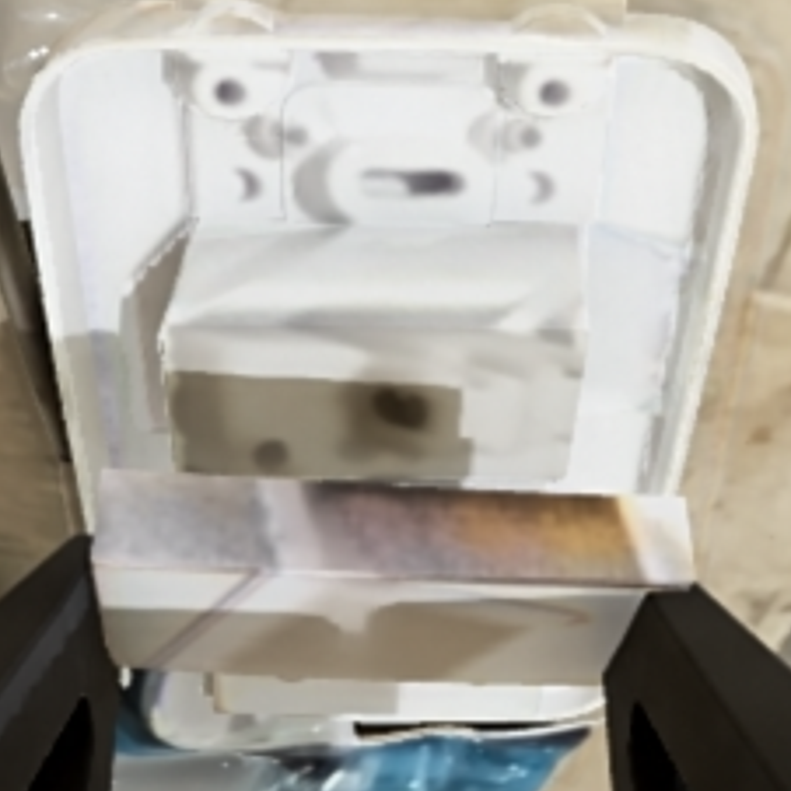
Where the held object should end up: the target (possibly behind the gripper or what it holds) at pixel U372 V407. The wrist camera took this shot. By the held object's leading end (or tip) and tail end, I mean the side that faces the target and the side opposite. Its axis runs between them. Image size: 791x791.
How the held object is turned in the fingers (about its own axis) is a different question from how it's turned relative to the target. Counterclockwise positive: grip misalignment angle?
-6°
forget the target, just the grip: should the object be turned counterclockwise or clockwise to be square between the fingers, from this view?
counterclockwise
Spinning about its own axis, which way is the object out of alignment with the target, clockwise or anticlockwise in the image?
It's out clockwise.
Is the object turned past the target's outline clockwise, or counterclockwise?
clockwise
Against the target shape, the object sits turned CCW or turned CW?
CW
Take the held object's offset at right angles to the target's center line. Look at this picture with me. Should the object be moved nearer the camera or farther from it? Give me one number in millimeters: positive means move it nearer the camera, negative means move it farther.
-12.1 mm
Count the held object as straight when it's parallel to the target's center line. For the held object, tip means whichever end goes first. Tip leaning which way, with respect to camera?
Toward the camera.
